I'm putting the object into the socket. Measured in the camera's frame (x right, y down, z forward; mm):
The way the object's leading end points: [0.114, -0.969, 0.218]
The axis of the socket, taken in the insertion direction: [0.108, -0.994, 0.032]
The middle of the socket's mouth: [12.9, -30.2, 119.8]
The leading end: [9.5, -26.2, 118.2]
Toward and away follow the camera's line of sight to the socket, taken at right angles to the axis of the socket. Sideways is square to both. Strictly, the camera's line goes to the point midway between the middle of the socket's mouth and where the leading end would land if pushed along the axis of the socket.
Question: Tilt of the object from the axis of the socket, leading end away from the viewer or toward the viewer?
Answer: Away

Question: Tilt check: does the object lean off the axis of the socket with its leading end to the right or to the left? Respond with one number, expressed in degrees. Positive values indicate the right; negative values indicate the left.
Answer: 0

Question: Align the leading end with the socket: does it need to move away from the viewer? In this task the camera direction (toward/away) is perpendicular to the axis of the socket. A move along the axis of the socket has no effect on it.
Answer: Yes

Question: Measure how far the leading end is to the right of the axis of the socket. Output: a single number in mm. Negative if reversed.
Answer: -2.9
